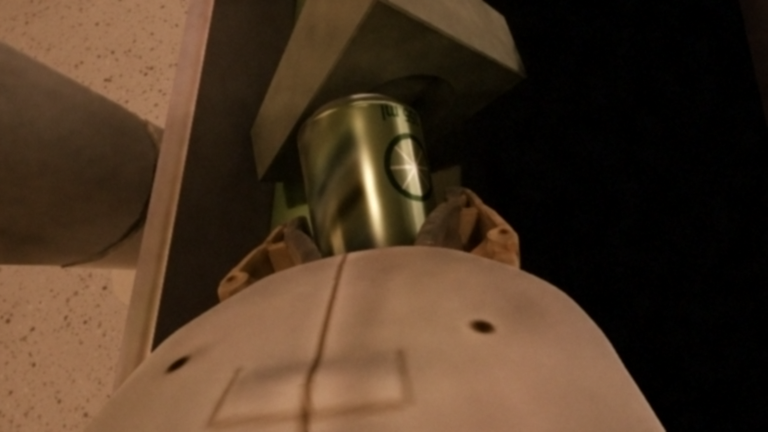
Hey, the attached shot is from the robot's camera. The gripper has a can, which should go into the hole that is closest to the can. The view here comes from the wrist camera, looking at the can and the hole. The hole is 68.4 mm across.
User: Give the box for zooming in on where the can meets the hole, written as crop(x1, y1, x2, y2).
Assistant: crop(200, 0, 570, 370)
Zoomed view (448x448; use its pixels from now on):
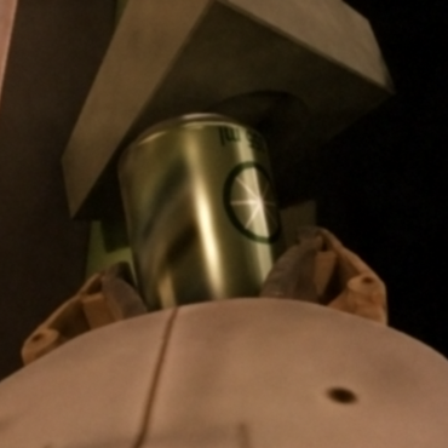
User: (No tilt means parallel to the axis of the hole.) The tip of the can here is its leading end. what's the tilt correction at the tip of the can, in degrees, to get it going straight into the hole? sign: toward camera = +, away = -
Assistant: -6.7°
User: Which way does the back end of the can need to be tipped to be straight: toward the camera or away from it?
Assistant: The back end needs to be tipped toward the camera.
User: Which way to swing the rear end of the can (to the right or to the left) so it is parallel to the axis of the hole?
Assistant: Right
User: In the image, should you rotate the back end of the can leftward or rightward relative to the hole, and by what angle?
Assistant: Rightward, 4.1°
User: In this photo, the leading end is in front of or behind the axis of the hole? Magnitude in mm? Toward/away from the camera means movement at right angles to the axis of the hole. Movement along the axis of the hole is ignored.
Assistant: 19.4 mm in front
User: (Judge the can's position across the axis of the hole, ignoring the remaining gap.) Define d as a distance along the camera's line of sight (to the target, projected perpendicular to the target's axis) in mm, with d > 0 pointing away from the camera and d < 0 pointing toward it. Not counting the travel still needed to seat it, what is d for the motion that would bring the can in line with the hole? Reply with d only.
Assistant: 19.4
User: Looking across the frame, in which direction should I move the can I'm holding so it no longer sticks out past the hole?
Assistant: To the right.
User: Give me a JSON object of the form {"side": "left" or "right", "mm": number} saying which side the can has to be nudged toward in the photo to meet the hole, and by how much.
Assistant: {"side": "right", "mm": 23.6}
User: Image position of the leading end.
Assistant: [189, 141]
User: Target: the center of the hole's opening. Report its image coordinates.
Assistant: [241, 140]
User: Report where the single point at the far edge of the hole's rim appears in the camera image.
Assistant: [245, 170]
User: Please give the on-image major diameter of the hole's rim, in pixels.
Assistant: 141
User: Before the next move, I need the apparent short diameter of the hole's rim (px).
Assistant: 73
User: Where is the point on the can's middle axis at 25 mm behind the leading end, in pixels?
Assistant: [199, 196]
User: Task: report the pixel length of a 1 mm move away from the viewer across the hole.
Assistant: 1.1
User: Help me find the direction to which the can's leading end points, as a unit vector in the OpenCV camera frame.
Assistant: [-0.18, -0.98, 0.08]
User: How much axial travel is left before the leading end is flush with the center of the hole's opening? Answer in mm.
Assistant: 4.8 mm
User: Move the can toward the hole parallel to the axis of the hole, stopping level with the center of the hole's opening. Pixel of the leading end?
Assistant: [187, 132]
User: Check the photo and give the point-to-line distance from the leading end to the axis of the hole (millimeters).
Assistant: 30.6
